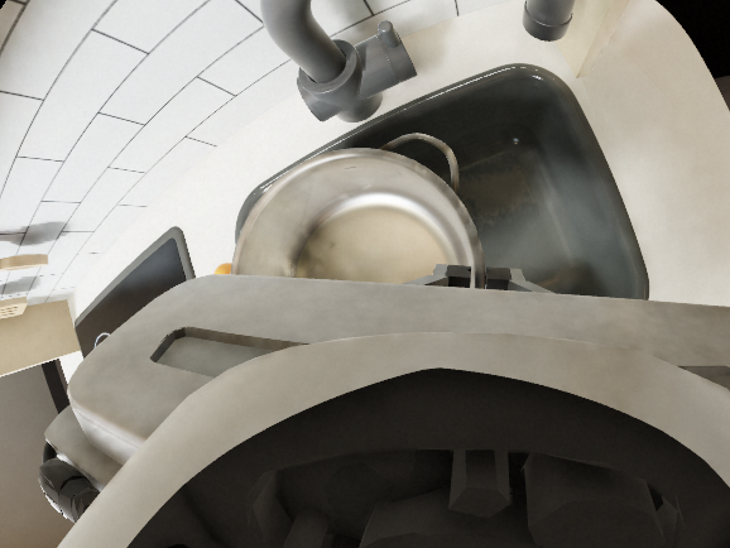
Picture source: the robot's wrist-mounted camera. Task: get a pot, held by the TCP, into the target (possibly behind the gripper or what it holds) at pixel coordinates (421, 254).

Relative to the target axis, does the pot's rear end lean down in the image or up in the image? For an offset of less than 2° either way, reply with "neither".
up
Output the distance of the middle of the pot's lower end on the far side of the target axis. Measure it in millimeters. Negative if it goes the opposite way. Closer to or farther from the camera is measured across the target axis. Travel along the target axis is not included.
29.4
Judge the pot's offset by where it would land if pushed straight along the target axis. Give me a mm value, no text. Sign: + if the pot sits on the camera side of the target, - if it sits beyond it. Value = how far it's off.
-29.4
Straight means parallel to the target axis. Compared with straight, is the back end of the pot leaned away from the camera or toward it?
Toward the camera
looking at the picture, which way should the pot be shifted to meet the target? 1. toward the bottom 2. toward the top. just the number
2
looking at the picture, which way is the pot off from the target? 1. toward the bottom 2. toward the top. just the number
1
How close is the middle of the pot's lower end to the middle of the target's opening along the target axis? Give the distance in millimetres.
Unclear when looking along the axis: about 0 to 18 mm. A side view would help.
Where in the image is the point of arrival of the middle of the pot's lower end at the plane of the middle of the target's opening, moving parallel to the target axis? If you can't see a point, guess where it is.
(378, 284)
